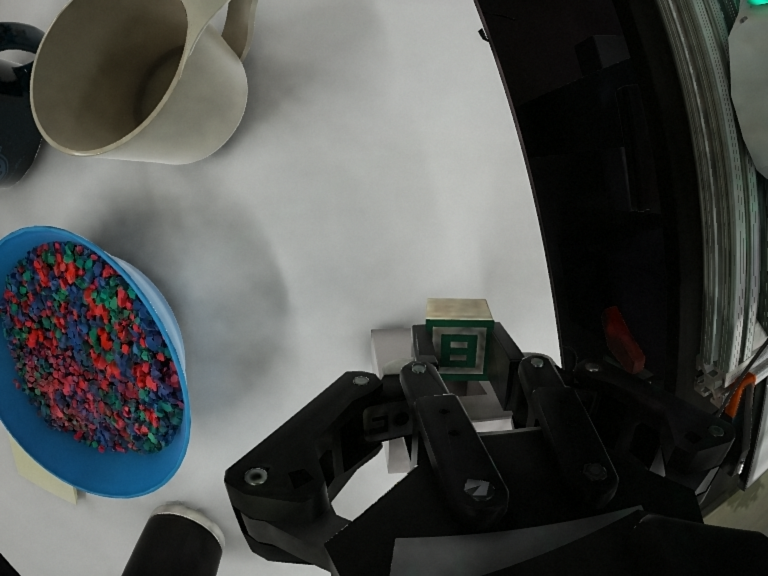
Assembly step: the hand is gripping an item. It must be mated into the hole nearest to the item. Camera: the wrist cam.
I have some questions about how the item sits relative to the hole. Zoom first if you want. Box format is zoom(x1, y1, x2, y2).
zoom(400, 300, 550, 450)
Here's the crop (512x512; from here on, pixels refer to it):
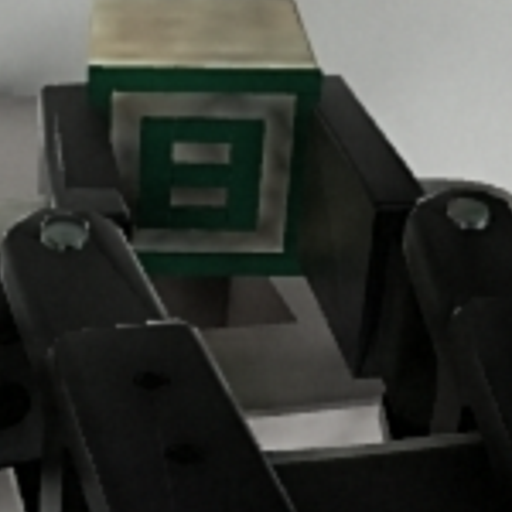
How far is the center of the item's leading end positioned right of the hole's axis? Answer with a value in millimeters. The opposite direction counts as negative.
3
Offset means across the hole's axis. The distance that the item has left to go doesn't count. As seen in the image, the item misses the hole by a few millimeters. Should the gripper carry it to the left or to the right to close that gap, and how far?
To the left, 3 mm
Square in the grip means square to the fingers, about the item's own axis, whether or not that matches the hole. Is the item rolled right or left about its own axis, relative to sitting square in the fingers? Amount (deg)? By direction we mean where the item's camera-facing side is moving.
left, 7 degrees
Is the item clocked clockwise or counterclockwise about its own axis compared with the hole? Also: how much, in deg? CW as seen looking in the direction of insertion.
clockwise, 12 degrees
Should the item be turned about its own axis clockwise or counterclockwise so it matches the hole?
counterclockwise
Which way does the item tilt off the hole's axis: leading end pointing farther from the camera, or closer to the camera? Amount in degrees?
farther, 4 degrees
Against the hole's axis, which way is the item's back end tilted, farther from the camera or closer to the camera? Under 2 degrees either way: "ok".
closer
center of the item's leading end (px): (189, 223)
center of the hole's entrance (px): (163, 278)
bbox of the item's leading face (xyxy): [82, 174, 303, 276]
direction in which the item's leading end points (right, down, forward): [0.02, 0.95, 0.30]
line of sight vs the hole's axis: 63 degrees
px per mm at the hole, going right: 7.3
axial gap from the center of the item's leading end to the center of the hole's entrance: 9 mm
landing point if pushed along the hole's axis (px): (184, 278)
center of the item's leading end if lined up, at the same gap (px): (167, 222)
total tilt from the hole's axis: 4 degrees
